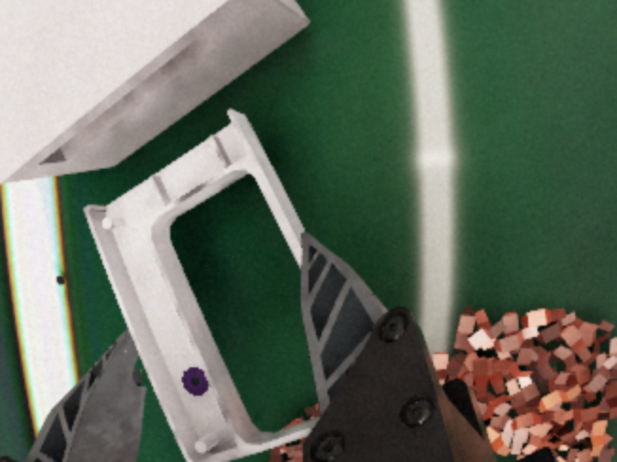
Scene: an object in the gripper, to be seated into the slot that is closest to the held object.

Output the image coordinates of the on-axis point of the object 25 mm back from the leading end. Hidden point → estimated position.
(190, 233)

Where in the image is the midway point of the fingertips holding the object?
(216, 286)

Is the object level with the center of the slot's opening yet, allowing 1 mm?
no

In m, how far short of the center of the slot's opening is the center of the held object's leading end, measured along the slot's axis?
0.0192 m

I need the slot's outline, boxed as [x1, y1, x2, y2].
[38, 39, 217, 164]

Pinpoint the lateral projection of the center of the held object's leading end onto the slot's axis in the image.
(152, 160)

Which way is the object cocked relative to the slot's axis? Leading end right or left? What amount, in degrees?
6 deg right

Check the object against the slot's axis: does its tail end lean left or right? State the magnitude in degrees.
6 deg left

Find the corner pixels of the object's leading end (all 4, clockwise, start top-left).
(83, 208), (230, 108), (245, 115), (102, 210)

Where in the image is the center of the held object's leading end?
(160, 164)

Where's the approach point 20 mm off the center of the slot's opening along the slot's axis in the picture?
(153, 163)

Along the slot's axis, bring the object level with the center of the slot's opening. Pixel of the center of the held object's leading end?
(132, 115)

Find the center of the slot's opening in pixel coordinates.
(122, 107)

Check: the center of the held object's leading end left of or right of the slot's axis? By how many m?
0.0016 m right

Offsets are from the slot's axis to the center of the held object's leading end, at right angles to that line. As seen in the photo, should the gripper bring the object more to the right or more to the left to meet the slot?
It should bring it more to the left.

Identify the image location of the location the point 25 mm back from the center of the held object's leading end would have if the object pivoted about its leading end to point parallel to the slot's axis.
(198, 231)

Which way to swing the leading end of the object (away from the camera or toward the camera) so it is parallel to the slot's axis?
toward

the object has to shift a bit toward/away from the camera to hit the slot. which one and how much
toward, 13.1 mm
